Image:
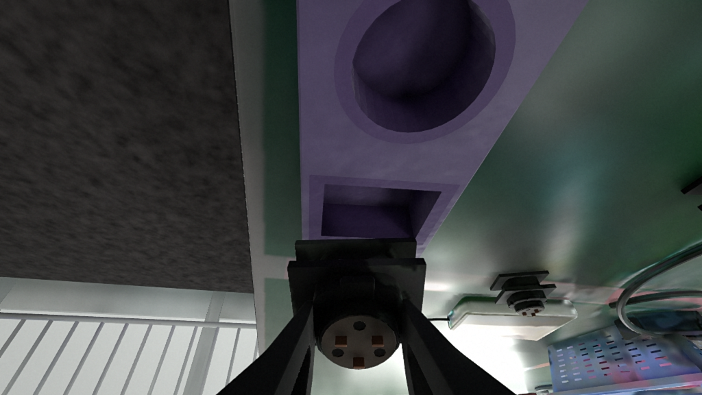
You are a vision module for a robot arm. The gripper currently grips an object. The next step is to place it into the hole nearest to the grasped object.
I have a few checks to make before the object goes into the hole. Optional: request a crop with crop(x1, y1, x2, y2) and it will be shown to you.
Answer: crop(260, 125, 530, 395)
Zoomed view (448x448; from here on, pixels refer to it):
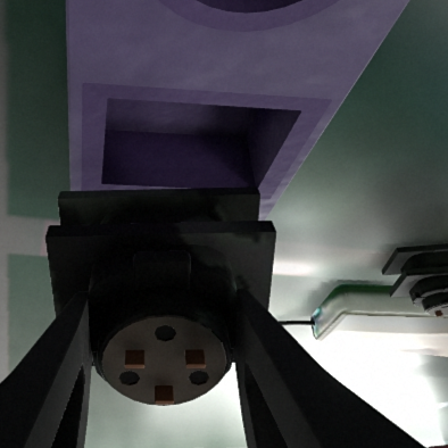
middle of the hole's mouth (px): (192, 150)
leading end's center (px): (159, 251)
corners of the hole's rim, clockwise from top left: (107, 98), (302, 110), (256, 191), (101, 184)
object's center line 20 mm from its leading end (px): (162, 306)
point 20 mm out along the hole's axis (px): (197, 208)
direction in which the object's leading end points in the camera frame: [-0.01, -0.39, 0.92]
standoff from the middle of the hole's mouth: 29.0 mm
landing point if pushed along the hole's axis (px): (156, 165)

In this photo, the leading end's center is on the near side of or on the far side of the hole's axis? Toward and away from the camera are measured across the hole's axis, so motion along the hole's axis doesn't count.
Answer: far side

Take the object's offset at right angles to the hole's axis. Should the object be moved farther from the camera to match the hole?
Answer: No

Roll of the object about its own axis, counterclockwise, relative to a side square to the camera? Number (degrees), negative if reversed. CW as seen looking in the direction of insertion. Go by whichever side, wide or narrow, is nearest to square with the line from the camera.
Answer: -1

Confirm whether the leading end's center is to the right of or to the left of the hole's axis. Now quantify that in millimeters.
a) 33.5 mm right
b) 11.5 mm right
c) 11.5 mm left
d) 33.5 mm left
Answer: c

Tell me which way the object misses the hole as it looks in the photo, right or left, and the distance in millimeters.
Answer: Left, 11.5 millimeters

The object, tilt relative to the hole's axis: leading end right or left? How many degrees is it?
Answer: 1° left

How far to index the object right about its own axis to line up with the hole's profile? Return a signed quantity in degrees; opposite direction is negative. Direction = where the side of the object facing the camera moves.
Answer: 8

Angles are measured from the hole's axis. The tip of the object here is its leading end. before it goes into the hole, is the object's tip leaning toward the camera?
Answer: no

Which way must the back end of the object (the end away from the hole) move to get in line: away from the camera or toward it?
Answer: Away from the camera
